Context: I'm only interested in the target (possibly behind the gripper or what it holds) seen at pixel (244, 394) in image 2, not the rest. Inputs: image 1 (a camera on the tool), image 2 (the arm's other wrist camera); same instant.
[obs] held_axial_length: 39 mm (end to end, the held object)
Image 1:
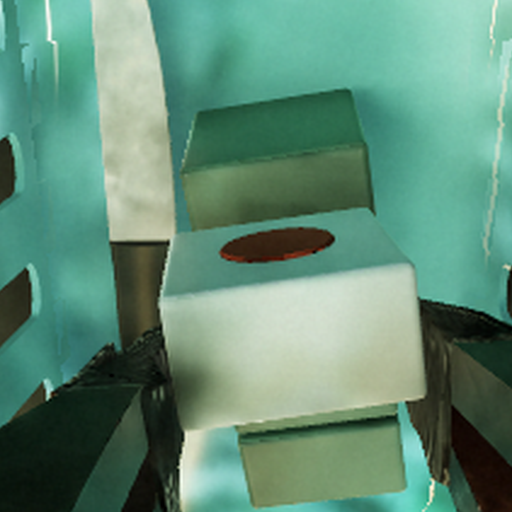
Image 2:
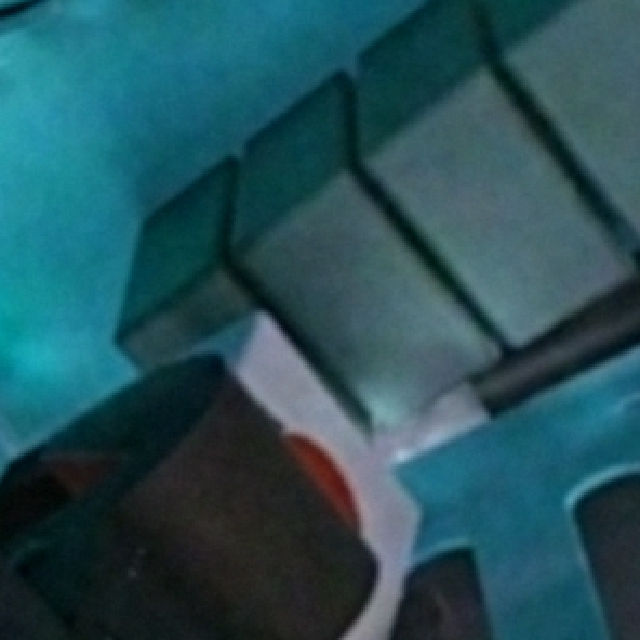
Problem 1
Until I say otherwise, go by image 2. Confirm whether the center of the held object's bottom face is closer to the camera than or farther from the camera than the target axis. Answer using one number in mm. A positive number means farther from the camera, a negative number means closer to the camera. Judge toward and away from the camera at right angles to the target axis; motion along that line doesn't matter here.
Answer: -3.1
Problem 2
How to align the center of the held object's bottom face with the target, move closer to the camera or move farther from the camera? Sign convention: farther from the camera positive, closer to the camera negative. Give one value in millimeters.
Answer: +3.1
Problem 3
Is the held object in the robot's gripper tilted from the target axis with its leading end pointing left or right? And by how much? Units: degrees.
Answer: right, 11°
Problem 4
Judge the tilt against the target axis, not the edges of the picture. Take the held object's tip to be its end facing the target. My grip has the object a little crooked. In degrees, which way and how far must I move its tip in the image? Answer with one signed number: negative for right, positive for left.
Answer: 11°
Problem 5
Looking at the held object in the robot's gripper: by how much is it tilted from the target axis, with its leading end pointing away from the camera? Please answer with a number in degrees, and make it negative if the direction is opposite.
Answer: -3
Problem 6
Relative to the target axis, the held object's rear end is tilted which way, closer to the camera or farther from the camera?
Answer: farther
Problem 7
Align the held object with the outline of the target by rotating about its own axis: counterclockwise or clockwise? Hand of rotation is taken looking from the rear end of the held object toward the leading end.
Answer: counterclockwise
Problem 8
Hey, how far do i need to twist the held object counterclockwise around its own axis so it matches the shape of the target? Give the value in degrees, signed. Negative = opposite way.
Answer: +2
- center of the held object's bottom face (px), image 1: [276, 274]
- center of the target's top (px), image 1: [279, 204]
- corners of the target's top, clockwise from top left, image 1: [177, 170], [367, 141], [379, 237], [197, 264]
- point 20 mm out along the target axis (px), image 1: [280, 249]
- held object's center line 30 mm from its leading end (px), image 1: [290, 329]
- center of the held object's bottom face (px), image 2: [284, 442]
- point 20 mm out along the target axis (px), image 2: [237, 474]
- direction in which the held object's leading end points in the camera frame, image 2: [0.25, -0.59, 0.77]
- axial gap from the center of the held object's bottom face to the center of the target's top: 16.6 mm
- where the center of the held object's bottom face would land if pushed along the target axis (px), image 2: [287, 377]
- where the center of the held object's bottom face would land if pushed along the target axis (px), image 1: [276, 236]
